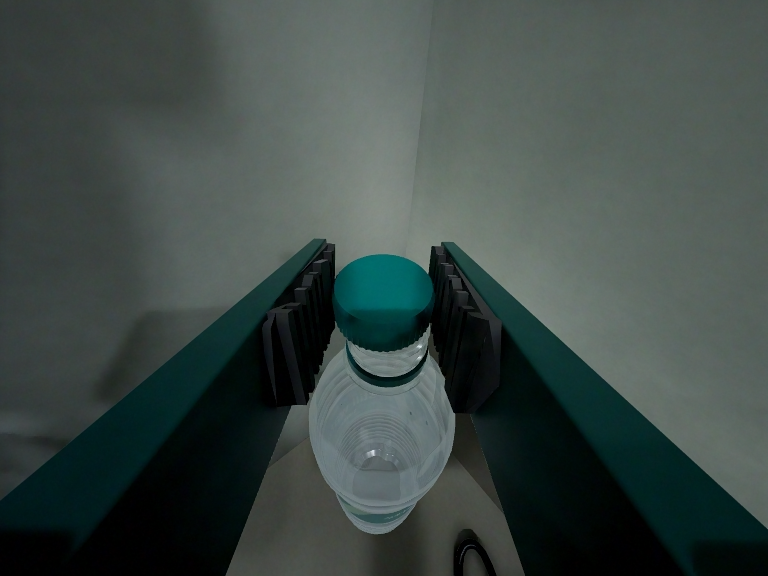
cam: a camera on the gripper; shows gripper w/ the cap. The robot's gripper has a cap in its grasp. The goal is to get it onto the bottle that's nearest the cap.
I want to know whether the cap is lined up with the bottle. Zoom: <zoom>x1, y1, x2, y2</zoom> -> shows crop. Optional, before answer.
<zoom>280, 200, 450, 370</zoom>
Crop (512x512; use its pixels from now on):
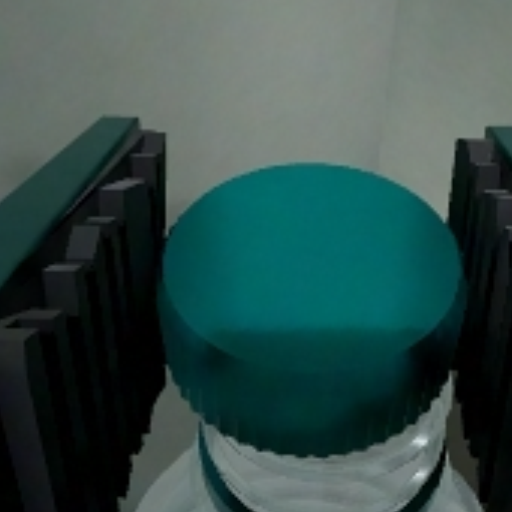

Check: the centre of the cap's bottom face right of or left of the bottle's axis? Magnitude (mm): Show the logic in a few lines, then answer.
Leading end at (310,329), bottle at (327,366)
Gap along the axis ≈ 2.9 mm
Pushed straight on, it lands at (309,347)
Its miss has a component of 18.7 px left
Scale that way ≈ 8.88 px/mm
Offset = 18.7 / 8.88 = 2.1 mm
=> Left, 2.1 mm

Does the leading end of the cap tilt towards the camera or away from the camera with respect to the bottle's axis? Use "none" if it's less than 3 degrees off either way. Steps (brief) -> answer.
If it were straight, the cap would be seen about 44° from end-on
It's seen about 40° from end-on
Its rear end leans 44 - 40 = 4° towards the camera, so its leading end points away from the camera
=> Away

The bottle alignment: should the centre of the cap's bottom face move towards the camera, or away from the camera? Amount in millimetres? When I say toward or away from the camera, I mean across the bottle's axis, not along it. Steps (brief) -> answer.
Leading end at (310,329), bottle at (327,366)
Gap along the axis ≈ 2.9 mm
Pushed straight on, it lands at (309,347)
Its miss has a component of 18.6 px away from the camera
Scale that way ≈ 6.71 px/mm
Offset = 18.6 / 6.71 = 2.8 mm
=> Towards, 2.8 mm
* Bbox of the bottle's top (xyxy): [200, 283, 454, 479]
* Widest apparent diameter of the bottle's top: 254 px
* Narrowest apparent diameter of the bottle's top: 195 px
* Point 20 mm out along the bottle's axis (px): (336,224)
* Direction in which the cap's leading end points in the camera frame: [-0.02, 0.70, 0.71]
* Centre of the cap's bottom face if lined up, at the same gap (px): (328,349)
